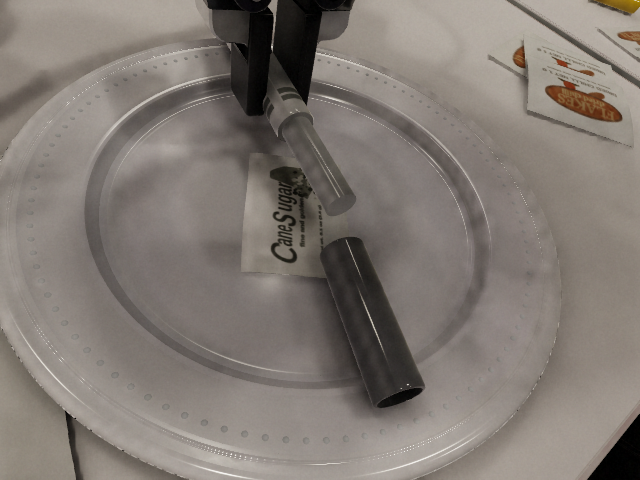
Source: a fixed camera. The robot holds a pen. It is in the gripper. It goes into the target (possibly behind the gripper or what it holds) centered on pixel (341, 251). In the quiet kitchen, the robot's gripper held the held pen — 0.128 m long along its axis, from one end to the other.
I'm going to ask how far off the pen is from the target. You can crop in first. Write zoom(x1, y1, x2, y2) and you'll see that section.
zoom(230, 110, 450, 330)
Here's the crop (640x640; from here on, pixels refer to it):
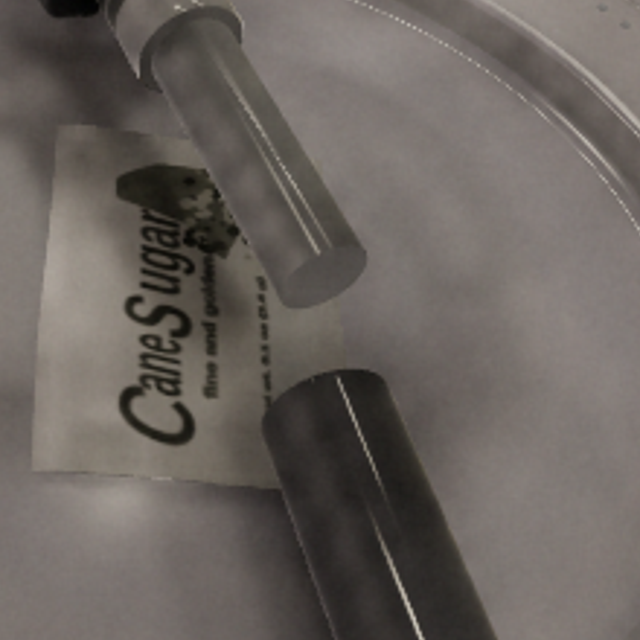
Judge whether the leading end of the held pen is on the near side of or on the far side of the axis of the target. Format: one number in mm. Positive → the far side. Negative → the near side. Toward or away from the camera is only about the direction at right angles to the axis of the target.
-3.9
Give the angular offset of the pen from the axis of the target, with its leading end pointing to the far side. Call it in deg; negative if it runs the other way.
10
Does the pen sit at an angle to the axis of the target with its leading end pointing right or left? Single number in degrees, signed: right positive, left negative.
6
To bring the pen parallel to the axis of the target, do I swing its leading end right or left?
left
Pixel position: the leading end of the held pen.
(323, 278)
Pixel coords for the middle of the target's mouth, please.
(325, 411)
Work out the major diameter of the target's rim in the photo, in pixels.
131
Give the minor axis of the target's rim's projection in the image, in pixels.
69
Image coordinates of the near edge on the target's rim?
(310, 378)
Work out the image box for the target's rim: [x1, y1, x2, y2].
[262, 369, 387, 450]
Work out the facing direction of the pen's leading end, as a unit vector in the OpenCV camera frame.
[0.43, 0.80, -0.42]
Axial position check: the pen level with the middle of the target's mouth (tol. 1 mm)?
no
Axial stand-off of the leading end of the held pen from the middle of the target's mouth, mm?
13.5 mm
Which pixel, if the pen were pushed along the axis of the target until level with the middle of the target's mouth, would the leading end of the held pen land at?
(364, 373)
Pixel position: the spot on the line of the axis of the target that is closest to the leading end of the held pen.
(287, 316)
